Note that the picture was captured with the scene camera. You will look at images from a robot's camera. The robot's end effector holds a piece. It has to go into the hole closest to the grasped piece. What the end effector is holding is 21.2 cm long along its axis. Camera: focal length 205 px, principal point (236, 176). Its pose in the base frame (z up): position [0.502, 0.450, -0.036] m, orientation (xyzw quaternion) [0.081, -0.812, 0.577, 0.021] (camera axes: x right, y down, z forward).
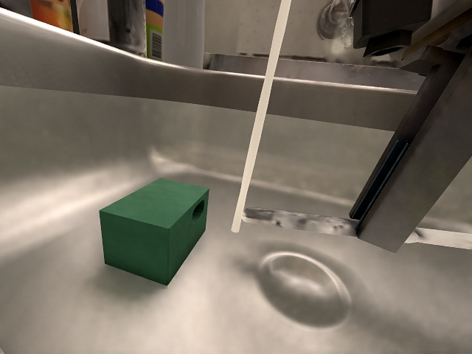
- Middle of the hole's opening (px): (198, 211)
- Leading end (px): (243, 213)
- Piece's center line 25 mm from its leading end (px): (278, 218)
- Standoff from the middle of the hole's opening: 2.95 cm
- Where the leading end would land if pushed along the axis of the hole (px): (204, 204)

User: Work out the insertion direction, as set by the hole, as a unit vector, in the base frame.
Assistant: [0.99, -0.12, 0.00]

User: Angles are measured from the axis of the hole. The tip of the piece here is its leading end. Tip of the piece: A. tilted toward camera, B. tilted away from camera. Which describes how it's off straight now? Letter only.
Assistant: B

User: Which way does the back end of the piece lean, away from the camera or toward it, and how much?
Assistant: Toward the camera, 10 degrees.

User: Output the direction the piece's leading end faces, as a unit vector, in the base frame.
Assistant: [0.96, -0.22, -0.16]

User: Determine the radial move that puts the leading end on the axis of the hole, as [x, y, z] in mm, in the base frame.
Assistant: [1.4, 11.1, 0.1]

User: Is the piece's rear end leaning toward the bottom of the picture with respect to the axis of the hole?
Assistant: No

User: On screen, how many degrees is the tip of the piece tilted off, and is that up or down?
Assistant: 5°, down

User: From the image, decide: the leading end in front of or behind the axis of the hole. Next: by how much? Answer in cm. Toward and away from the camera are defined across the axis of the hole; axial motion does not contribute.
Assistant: Behind, 0.97 cm

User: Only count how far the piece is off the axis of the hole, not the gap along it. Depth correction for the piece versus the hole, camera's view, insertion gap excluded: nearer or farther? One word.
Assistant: nearer
